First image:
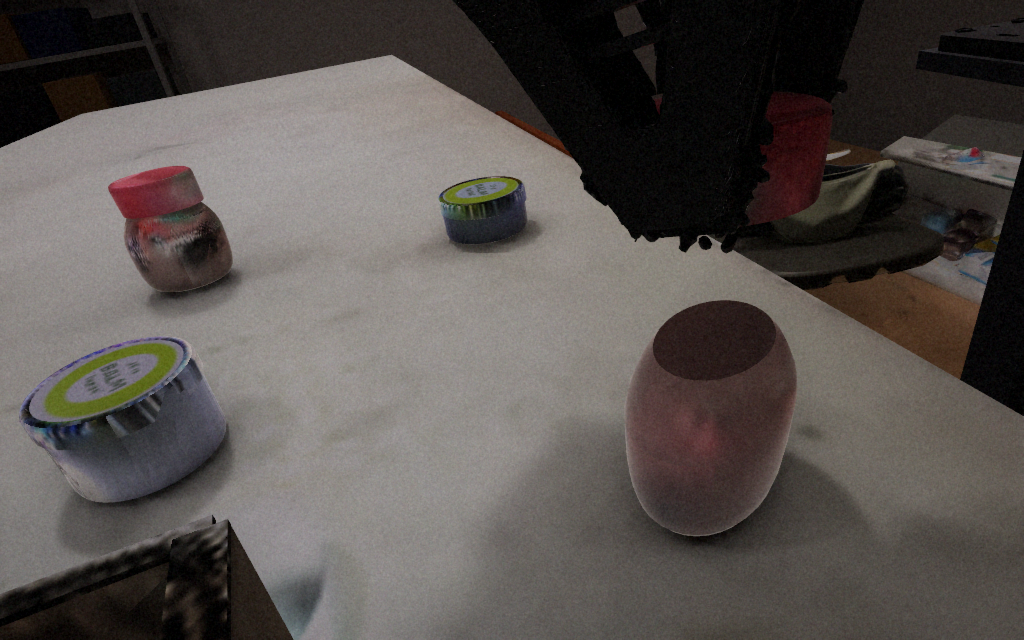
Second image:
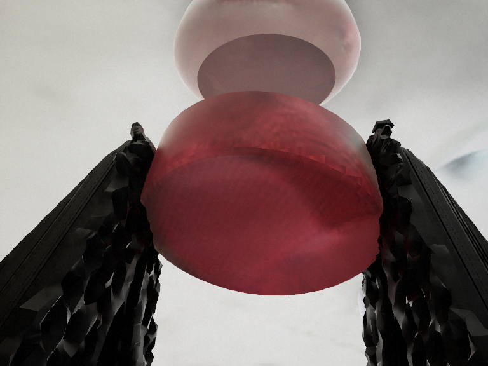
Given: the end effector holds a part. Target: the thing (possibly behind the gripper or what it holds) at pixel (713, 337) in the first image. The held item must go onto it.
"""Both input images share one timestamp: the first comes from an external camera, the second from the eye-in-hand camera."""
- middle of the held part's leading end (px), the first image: [713, 194]
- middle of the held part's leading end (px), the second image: [264, 171]
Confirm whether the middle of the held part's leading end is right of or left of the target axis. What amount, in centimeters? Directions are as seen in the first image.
0.03 cm left
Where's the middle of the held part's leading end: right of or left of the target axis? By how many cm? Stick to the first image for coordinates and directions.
0.03 cm left
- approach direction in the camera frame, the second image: [0.03, -0.69, 0.72]
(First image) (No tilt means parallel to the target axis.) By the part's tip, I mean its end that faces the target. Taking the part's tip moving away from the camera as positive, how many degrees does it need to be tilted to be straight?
3°
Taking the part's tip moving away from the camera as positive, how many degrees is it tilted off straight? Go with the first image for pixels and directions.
-3°
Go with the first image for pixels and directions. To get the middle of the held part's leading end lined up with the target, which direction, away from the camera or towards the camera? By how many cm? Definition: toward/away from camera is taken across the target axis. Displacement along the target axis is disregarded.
0.07 cm towards
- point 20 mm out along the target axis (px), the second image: [267, 142]
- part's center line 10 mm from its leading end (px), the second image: [259, 216]
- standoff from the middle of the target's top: 2.67 cm
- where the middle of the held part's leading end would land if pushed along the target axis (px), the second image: [263, 83]
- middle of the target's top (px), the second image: [266, 80]
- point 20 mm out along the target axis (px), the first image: [715, 235]
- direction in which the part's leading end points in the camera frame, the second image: [0.10, -0.66, 0.74]
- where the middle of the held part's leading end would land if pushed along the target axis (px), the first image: [711, 335]
